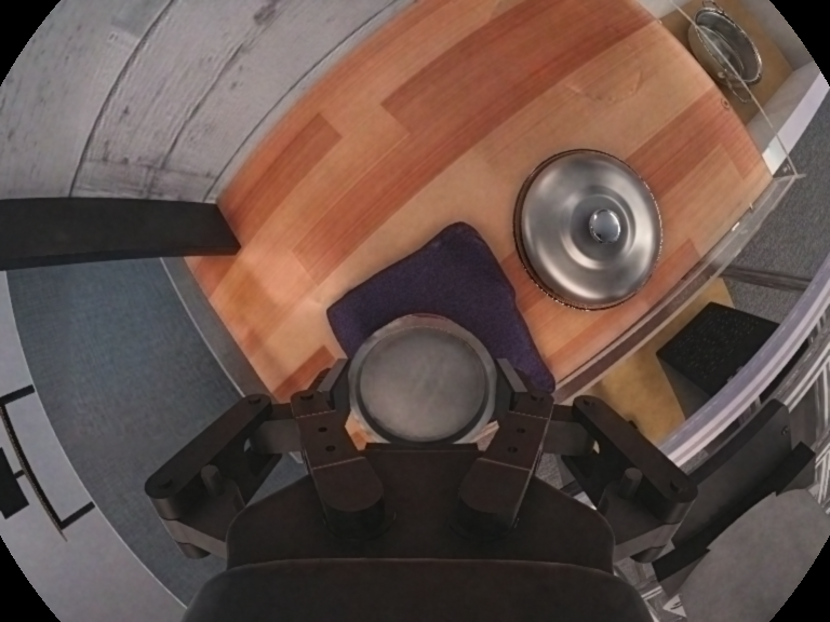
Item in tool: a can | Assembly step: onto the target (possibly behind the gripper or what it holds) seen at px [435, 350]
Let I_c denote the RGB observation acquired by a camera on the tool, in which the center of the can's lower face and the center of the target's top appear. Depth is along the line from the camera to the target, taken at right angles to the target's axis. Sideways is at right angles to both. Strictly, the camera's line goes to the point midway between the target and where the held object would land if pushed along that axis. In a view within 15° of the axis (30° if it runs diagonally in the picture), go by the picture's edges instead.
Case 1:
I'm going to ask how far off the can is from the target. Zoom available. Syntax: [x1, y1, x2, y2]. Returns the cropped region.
[200, 190, 580, 570]
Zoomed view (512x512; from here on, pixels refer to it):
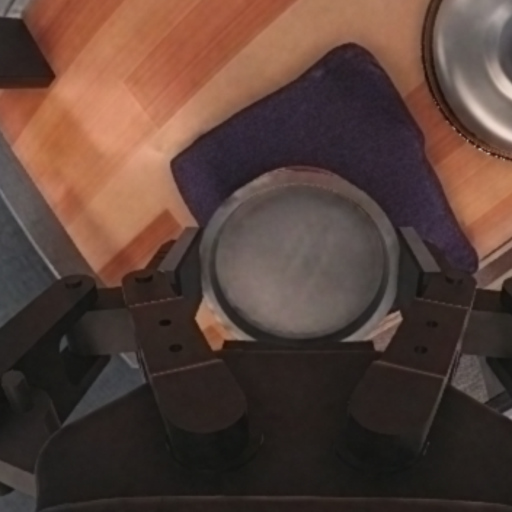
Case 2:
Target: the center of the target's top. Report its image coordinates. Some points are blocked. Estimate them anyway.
[317, 216]
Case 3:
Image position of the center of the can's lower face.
[299, 243]
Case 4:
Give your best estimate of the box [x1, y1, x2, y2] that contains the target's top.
[157, 32, 484, 357]
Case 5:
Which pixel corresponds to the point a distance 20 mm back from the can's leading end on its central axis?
[299, 261]
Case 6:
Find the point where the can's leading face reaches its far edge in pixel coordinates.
[267, 305]
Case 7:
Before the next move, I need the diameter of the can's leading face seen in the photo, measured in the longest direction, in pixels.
155 px
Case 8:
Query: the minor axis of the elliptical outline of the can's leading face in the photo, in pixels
146 px
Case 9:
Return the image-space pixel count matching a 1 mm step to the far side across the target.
2.3
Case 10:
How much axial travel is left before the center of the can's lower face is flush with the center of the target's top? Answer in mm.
9.9 mm
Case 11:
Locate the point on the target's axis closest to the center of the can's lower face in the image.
[313, 224]
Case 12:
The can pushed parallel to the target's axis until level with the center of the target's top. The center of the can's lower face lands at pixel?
[304, 234]
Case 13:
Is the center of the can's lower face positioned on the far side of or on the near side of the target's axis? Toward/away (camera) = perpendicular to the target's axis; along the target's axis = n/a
far side
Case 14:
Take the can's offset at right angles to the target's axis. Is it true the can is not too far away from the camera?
No
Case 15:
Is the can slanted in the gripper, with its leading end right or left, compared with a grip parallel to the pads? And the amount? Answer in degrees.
right, 1°
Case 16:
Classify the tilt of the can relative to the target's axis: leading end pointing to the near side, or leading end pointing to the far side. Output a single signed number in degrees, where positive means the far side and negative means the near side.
7
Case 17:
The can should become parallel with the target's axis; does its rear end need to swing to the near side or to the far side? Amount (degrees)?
far side, 7°
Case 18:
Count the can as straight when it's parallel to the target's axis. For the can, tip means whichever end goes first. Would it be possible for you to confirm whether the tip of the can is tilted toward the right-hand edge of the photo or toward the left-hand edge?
It is tilted toward the left-hand edge.
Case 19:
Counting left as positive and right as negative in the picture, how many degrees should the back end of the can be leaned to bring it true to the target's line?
8°
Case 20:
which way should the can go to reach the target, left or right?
right
